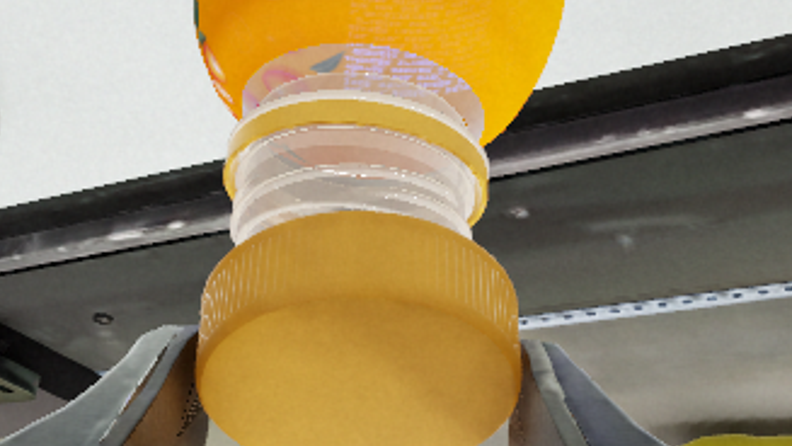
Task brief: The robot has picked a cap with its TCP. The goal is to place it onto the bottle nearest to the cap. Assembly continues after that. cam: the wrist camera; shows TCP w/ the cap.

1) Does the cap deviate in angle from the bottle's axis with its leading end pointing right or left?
left
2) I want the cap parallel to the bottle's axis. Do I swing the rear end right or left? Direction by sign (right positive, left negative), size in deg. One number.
-3
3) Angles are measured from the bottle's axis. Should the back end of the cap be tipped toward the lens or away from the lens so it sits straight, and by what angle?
Away from the lens, 15°
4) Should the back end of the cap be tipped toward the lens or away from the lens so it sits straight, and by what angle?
Away from the lens, 15°
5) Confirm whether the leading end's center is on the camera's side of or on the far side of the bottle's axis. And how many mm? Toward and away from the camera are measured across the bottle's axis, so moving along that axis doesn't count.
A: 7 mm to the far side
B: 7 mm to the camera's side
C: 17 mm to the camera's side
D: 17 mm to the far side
C
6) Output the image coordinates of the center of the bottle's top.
(348, 258)
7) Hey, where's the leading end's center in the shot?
(360, 317)
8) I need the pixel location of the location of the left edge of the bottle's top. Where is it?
(233, 247)
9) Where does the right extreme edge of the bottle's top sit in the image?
(462, 269)
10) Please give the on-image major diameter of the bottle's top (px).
229 px
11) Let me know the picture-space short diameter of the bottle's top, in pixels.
98 px
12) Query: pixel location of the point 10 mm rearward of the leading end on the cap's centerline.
(359, 383)
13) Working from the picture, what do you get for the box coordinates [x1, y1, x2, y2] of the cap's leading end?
[201, 210, 517, 404]
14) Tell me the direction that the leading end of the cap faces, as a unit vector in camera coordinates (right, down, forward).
[-0.01, -0.74, 0.68]
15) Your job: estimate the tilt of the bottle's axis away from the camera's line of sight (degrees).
65 degrees
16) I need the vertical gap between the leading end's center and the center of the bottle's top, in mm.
16 mm
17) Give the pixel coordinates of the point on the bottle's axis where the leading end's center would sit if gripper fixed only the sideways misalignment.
(337, 363)
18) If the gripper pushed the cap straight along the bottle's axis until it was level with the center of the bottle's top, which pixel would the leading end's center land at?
(371, 204)
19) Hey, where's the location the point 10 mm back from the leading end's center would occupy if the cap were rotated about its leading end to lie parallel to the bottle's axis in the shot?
(352, 393)
